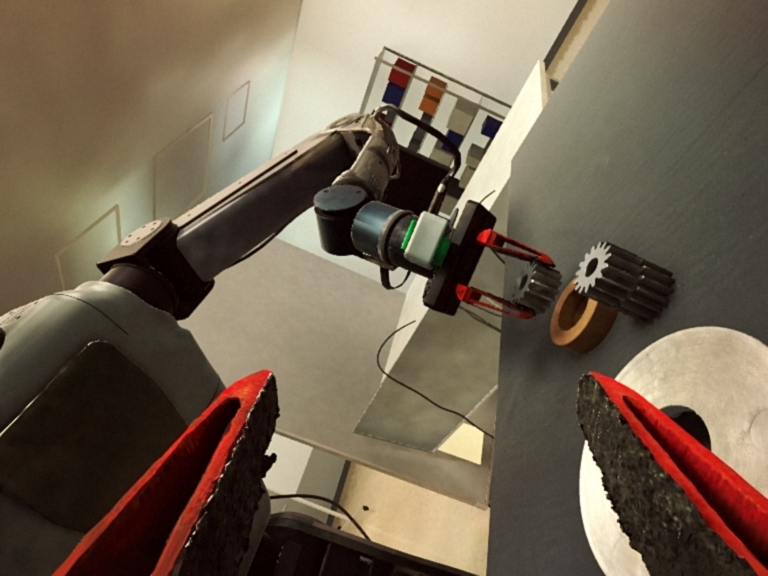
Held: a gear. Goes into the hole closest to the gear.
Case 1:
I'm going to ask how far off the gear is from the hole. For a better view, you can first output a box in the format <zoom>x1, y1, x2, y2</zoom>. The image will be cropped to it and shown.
<zoom>500, 250, 600, 350</zoom>
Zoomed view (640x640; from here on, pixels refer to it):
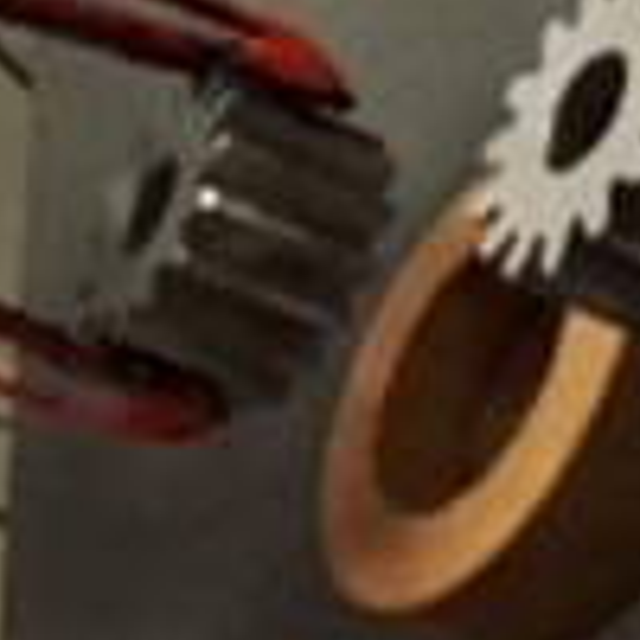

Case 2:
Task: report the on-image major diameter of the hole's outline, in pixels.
324 px

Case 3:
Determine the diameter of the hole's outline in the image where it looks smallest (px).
144 px

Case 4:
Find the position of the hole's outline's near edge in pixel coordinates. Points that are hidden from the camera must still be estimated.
(537, 402)

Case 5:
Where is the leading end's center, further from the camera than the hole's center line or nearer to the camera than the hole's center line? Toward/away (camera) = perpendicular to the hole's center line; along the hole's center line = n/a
Further

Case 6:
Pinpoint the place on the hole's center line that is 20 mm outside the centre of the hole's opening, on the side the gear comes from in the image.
(339, 313)

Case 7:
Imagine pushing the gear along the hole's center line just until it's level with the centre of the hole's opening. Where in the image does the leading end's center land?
(468, 344)

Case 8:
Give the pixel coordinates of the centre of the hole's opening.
(467, 370)

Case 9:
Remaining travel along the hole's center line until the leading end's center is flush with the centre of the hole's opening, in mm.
24.4 mm

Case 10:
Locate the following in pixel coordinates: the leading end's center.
(313, 275)

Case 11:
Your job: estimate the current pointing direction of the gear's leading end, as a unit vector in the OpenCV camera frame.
[0.92, 0.38, 0.05]

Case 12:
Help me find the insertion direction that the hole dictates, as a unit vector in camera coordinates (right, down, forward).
[0.92, 0.40, 0.07]

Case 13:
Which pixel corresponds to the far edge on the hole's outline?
(404, 341)

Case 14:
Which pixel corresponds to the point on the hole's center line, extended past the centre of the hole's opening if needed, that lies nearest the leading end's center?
(311, 301)

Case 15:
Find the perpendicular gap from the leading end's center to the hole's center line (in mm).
4.7 mm
